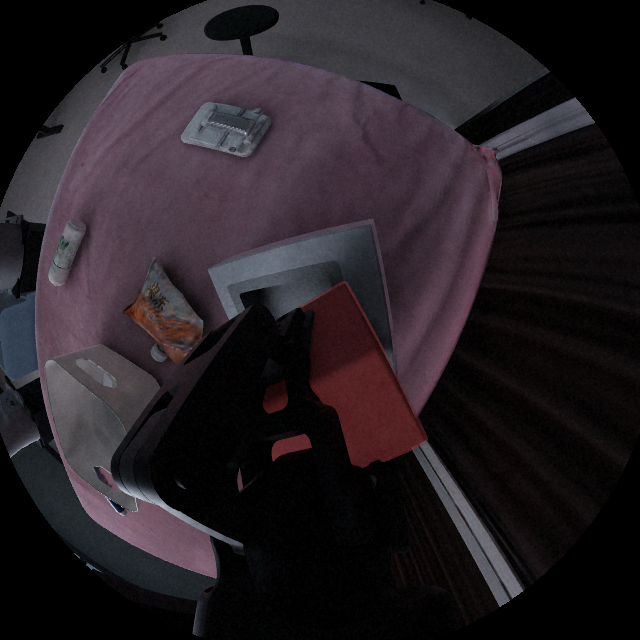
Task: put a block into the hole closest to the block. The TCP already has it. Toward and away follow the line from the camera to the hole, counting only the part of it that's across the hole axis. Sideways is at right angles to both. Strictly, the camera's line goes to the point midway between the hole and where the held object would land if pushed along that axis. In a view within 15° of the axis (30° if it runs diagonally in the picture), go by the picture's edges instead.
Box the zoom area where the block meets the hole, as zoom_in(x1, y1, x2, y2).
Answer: zoom_in(180, 160, 470, 450)
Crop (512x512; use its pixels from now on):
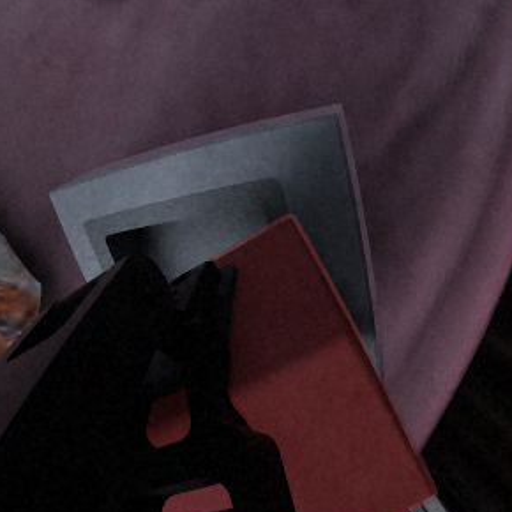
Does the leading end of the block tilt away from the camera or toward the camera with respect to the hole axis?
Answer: Away
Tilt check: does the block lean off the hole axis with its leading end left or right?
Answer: Left
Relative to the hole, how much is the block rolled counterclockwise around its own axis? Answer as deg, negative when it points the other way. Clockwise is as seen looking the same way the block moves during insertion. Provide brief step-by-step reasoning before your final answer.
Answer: Across its leading end, its midline runs from (175, 374) to (336, 290)
Matched to the hole, that would run from (164, 357) to (343, 310)
So it's rolled about 15° counterclockwise
Answer: 15
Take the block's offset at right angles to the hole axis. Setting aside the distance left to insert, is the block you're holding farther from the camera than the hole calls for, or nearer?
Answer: Nearer
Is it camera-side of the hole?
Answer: Yes.
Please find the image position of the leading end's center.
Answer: (252, 335)
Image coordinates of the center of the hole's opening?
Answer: (202, 299)
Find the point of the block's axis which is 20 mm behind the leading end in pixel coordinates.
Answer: (256, 369)
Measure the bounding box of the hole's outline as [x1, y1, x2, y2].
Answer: [103, 203, 303, 366]
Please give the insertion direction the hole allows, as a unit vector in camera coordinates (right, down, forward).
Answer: [0.25, -0.49, 0.83]
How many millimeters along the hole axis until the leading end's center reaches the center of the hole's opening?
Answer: 18.5 mm
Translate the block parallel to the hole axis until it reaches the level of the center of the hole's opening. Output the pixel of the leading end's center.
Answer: (263, 308)
